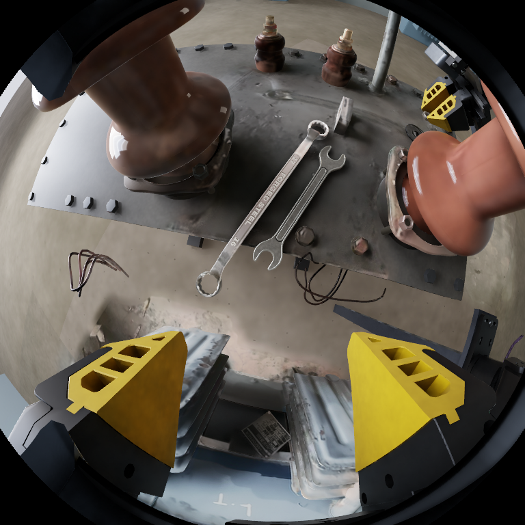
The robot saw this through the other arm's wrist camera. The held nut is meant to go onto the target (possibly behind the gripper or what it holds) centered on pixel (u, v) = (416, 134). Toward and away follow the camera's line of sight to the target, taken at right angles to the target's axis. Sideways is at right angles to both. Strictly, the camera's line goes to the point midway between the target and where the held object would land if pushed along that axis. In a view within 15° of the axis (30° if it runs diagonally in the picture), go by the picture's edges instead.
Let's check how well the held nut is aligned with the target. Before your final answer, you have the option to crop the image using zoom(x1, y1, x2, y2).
zoom(360, 80, 460, 180)
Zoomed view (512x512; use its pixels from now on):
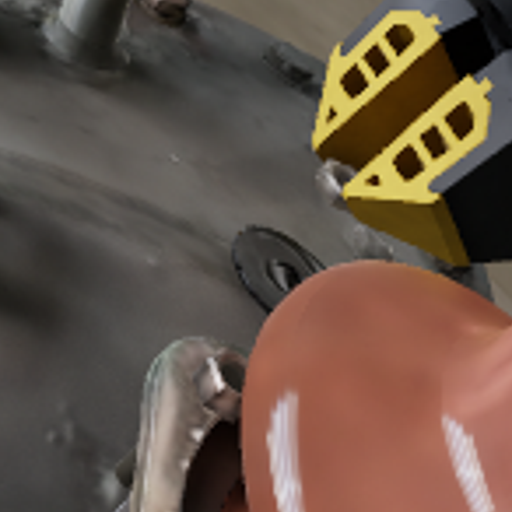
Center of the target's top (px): [289, 278]
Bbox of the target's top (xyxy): [234, 224, 341, 335]
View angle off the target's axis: 55°
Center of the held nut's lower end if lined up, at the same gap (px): [340, 227]
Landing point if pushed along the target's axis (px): [286, 243]

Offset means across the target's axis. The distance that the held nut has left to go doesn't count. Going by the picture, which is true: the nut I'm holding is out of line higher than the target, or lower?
higher

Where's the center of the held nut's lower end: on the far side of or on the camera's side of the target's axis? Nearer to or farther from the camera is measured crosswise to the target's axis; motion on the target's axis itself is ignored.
Far side

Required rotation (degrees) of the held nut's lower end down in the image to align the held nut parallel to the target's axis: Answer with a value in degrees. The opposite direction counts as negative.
-2
